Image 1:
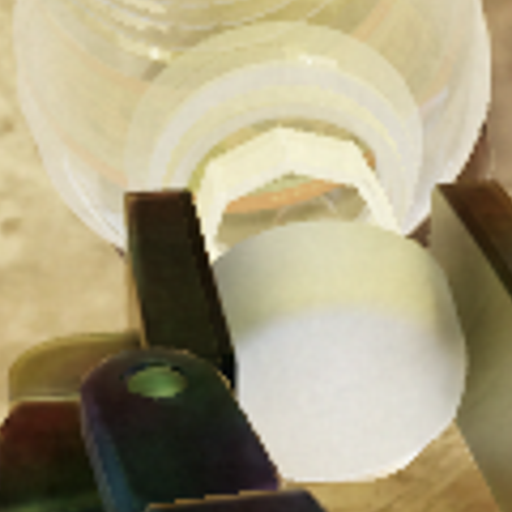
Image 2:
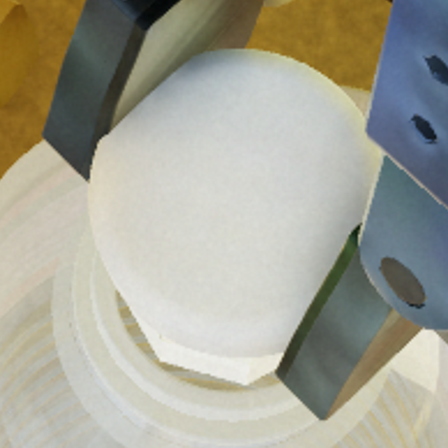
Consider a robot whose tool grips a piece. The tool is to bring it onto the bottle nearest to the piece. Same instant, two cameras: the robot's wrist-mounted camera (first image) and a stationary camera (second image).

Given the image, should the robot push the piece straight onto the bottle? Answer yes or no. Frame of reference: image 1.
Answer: No. Swing the piece's back end 10.3° towards the camera, pivoting on its leading end. Then guide it straight on.
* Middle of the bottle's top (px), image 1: [296, 249]
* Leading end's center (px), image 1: [314, 318]
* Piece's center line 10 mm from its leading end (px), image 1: [329, 392]
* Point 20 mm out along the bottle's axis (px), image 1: [324, 361]
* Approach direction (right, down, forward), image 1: [0.00, -0.44, 0.90]
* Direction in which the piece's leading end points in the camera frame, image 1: [-0.02, -0.60, 0.80]
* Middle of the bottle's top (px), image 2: [235, 252]
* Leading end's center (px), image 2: [242, 211]
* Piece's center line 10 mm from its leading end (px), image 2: [235, 192]
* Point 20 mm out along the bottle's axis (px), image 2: [246, 189]
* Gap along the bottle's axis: 13.0 mm
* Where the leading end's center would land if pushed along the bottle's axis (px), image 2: [236, 251]
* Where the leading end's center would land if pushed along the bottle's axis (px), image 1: [296, 248]
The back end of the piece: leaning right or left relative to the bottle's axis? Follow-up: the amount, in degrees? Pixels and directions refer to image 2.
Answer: 5.2° left
